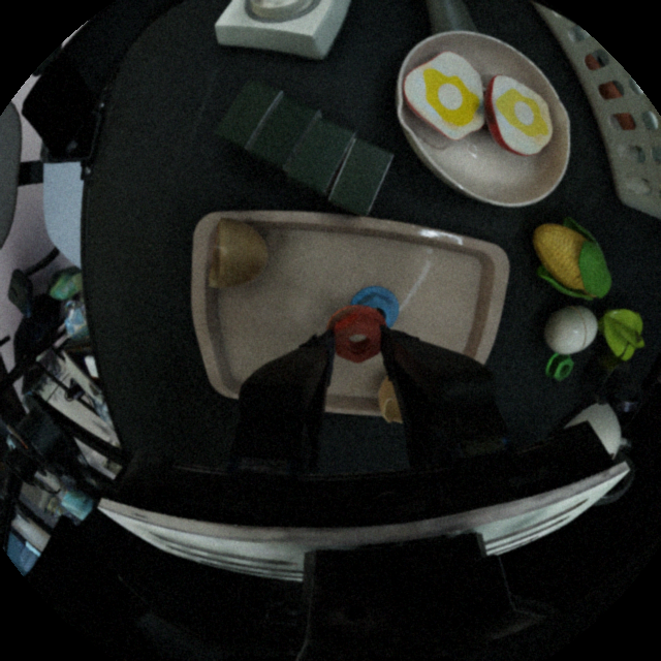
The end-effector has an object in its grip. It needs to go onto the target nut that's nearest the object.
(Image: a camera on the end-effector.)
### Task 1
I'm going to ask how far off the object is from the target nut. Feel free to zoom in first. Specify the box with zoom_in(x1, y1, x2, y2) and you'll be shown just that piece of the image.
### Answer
zoom_in(270, 270, 400, 400)
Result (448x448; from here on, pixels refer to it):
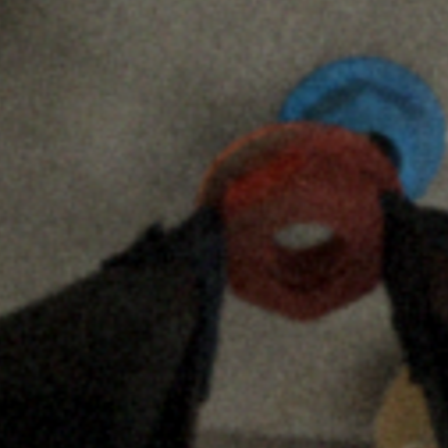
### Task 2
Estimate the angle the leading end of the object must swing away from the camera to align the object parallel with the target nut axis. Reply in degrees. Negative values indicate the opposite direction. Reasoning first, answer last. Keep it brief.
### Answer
Leading end at (300, 210)
10 mm back along its center line: (304, 246)
If it were straight, that would be at (302, 239)
The difference has a component of 7.1 px away from the camera
At about 5.68 px/mm, that's 7.1 / 5.68 = 1.2 mm
Its rear end leans asin(1.2 / 10) = 7° that way, so its leading end points towards the camera
Answer: 7
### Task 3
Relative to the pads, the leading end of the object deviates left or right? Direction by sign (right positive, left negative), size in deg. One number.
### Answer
0
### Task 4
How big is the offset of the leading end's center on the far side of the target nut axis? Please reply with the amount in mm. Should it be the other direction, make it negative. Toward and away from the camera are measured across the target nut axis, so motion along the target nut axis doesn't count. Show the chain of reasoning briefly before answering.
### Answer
Leading end at (300, 210), target nut at (366, 163)
Gap along the axis ≈ 21.8 mm
Pushed straight on, it lands at (295, 158)
Its miss has a component of 17.8 px towards the camera
Scale that way ≈ 4.94 px/mm
Offset = 17.8 / 4.94 = 3.6 mm
Answer: -3.6
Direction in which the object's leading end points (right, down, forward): [0.02, -0.55, 0.83]
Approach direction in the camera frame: [0.05, -0.44, 0.89]
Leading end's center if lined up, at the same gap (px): (380, 216)
